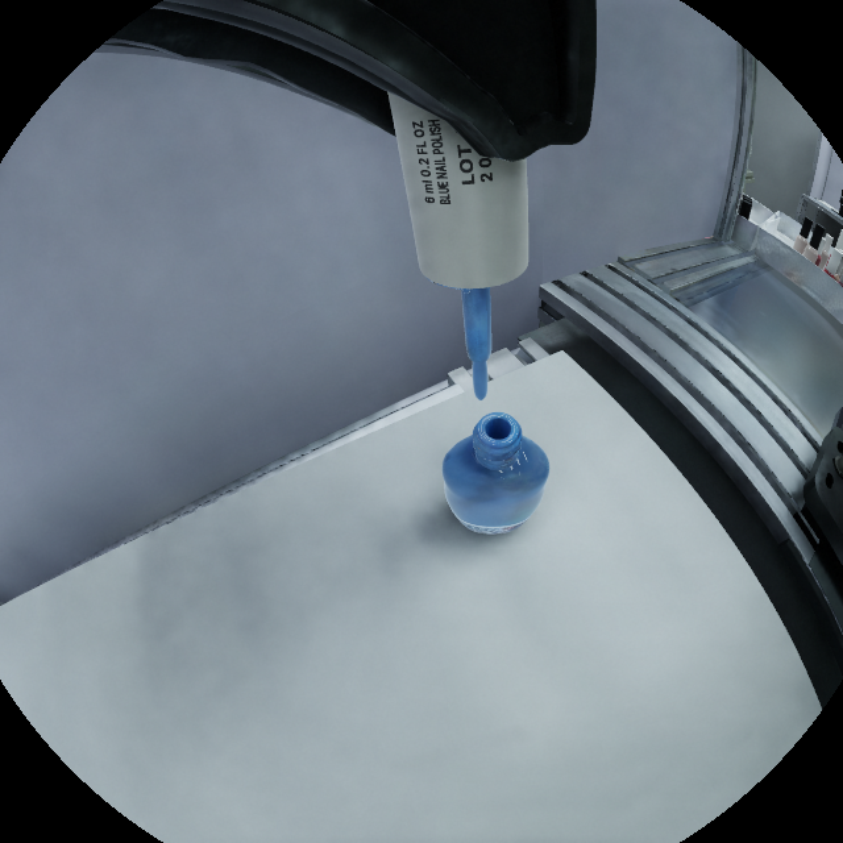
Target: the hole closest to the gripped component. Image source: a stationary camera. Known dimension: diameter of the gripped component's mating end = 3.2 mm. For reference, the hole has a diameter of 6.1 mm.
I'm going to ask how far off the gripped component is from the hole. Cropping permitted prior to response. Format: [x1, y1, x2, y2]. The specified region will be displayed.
[380, 290, 590, 500]
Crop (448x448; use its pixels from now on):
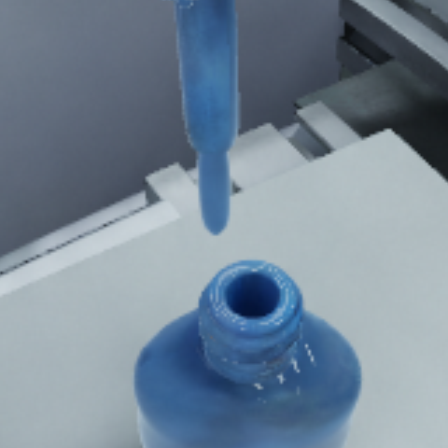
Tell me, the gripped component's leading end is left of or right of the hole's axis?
Left
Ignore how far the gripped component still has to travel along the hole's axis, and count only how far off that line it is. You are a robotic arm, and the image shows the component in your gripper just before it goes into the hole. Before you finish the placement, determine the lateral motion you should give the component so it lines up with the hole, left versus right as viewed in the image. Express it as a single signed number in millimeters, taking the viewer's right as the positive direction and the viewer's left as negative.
+4.1 mm
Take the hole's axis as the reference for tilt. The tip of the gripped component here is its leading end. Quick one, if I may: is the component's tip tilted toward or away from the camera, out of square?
Away
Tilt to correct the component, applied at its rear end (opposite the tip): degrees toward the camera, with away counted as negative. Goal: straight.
-2°
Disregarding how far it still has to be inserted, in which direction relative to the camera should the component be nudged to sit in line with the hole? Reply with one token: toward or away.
toward
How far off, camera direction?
1.0 mm too far from the camera.
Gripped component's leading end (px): (215, 230)
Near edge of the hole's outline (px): (252, 317)
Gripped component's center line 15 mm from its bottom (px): (212, 126)
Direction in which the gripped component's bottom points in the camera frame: [0.16, 0.56, 0.81]
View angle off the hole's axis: 35°
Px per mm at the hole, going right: 8.6
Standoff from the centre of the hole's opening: 10.2 mm
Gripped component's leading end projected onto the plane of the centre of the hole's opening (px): (217, 287)
